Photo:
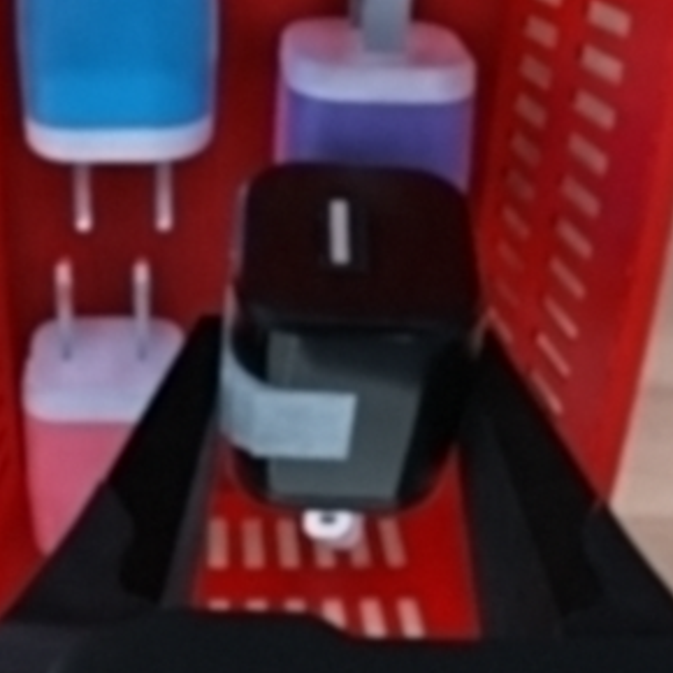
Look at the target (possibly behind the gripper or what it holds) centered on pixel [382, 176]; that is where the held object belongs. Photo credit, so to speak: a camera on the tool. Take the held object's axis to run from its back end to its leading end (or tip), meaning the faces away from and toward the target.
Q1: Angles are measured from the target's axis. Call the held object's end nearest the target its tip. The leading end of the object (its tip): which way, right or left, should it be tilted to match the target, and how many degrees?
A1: Left, 8°

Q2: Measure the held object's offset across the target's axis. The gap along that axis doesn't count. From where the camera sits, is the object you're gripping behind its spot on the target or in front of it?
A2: Behind

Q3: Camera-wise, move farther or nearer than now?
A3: Nearer

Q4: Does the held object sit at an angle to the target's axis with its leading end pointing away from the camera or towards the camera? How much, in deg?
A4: 14 degrees towards

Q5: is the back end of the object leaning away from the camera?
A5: yes

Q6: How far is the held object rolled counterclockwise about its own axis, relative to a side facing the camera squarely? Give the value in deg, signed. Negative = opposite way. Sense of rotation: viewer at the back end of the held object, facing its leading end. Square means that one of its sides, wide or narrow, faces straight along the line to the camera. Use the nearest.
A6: -6

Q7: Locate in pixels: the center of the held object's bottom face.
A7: (343, 258)

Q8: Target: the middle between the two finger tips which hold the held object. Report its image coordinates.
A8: (342, 343)

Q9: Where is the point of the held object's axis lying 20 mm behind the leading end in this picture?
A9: (347, 361)

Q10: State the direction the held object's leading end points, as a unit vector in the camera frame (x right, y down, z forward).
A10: [0.00, -0.75, 0.66]

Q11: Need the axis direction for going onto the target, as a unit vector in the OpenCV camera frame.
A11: [-0.07, -0.53, 0.84]

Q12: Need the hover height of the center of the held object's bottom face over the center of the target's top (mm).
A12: 6.5

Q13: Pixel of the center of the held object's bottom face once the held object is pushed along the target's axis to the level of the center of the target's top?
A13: (339, 239)

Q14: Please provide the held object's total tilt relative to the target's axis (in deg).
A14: 17
